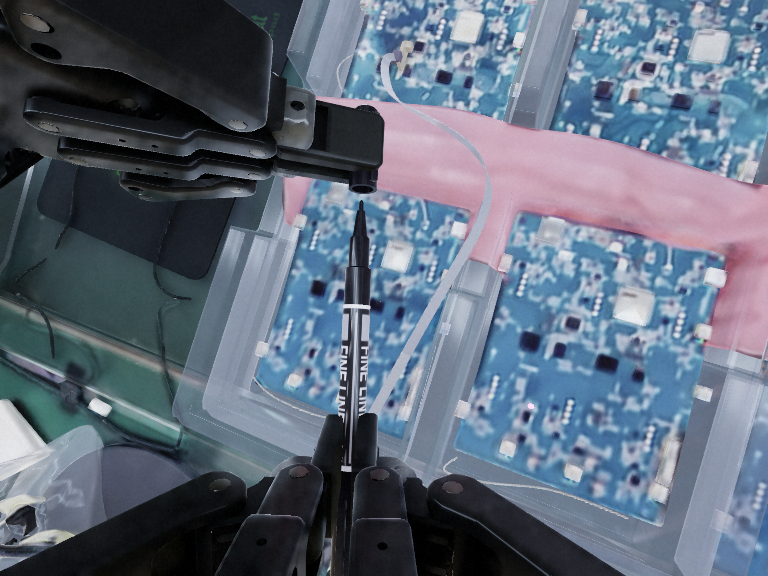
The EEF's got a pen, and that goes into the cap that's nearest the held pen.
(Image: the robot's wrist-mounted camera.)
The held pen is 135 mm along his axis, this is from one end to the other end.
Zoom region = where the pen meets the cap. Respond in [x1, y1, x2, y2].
[320, 150, 450, 280]
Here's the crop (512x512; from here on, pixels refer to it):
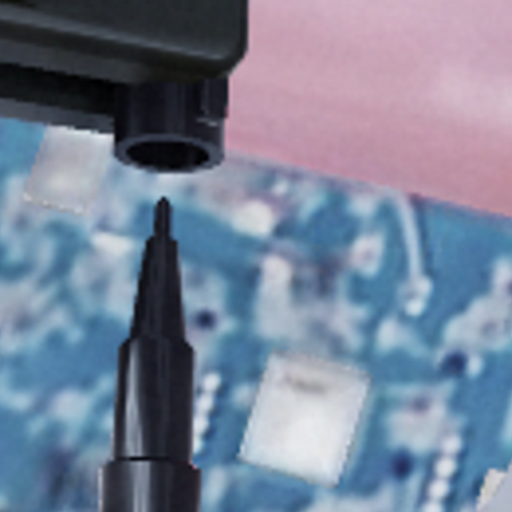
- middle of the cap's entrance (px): (167, 153)
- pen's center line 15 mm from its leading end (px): (156, 349)
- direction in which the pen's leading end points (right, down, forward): [0.04, -0.99, 0.12]
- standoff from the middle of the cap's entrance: 0.0050 m
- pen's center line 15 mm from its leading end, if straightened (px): (154, 349)
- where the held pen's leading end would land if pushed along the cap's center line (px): (166, 147)
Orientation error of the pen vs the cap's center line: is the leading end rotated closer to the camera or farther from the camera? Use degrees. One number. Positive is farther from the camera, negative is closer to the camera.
0
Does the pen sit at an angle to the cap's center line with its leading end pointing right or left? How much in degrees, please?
1° left
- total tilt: 1°
